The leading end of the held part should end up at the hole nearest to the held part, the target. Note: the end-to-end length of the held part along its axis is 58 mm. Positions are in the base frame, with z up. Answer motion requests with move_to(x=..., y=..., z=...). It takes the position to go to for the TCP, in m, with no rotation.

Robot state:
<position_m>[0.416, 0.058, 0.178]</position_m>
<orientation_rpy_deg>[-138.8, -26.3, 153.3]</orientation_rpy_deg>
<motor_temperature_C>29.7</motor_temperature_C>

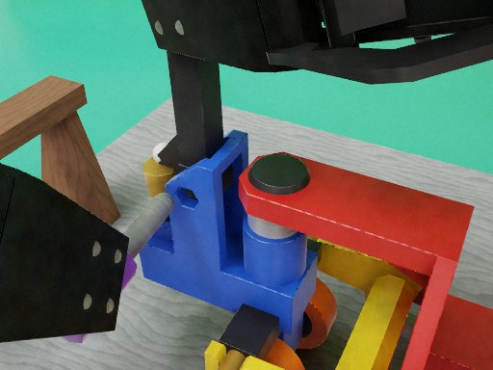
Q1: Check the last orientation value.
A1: [-138.8, -26.3, 153.3]
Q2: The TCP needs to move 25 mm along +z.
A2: move_to(x=0.416, y=0.058, z=0.203)
